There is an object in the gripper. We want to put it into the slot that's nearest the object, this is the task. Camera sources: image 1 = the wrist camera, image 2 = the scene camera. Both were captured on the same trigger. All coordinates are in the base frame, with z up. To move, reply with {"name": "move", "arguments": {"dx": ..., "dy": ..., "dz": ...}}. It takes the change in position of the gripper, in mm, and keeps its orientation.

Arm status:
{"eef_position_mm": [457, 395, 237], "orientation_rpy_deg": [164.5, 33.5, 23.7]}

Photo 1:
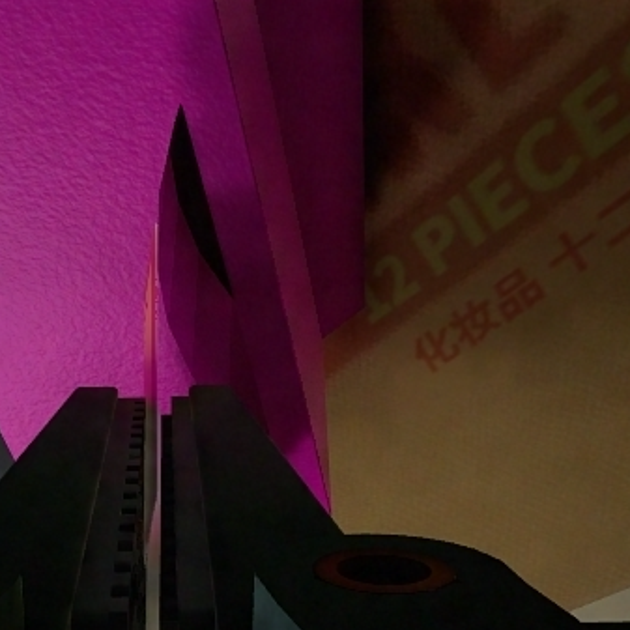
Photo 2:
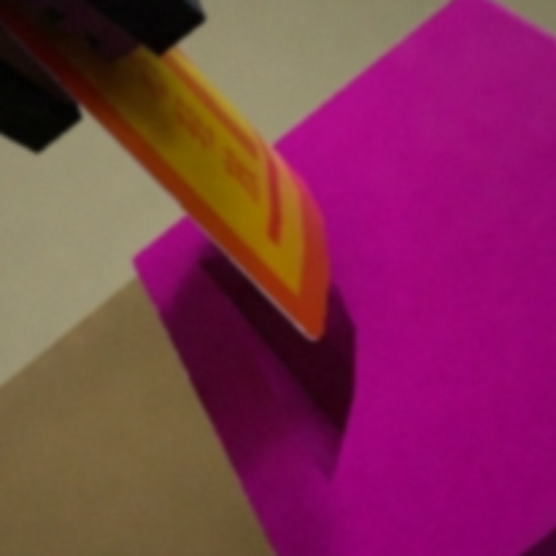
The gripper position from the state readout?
[457, 395, 237]
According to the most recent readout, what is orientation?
[164.5, 33.5, 23.7]
